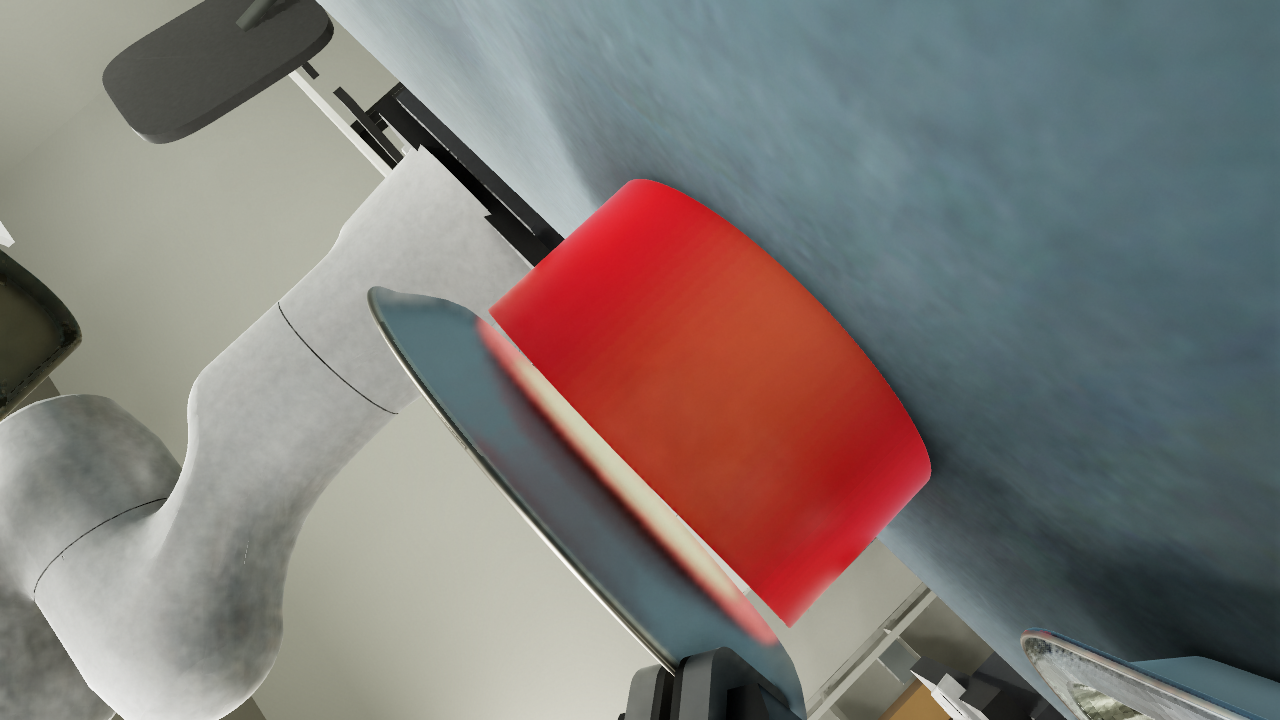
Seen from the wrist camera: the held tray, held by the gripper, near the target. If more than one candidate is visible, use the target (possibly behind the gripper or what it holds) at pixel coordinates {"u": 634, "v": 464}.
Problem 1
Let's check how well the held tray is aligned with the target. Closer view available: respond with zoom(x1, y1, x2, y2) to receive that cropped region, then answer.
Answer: zoom(320, 110, 930, 720)
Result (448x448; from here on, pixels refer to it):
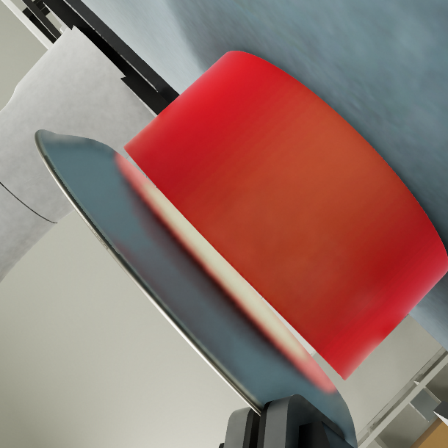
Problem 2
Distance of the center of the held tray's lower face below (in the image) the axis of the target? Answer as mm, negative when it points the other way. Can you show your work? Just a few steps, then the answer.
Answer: Leading end at (226, 268), target at (231, 260)
Gap along the axis ≈ 2.7 mm
Pushed straight on, it lands at (232, 263)
Its miss has a component of 3.0 px down in the image
Scale that way ≈ 3.09 px/mm
Offset = 3.0 / 3.09 = 1.0 mm
So: +1.0
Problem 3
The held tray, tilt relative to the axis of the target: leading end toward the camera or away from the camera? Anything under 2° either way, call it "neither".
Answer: neither
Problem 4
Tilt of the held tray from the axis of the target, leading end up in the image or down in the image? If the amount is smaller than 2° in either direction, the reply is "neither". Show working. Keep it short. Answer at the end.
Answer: Leading end at (226, 268)
10 mm back along its center line: (203, 290)
If it were straight, that would be at (204, 291)
The difference has a component of 0.5 px up in the image
At about 3.17 px/mm, that's 0.5 / 3.17 = 0.2 mm
Its back end leans asin(0.2 / 10) = 1° that way, so its leading end points down in the image
So: neither
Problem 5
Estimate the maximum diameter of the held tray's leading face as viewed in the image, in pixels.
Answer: 368 px
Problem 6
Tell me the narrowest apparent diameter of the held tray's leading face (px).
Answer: 19 px
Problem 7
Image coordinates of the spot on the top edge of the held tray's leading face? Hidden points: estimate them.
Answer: (111, 143)
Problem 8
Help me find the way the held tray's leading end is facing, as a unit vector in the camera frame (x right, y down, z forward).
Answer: [0.73, -0.68, 0.06]
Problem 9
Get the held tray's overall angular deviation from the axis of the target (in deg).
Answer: 1°
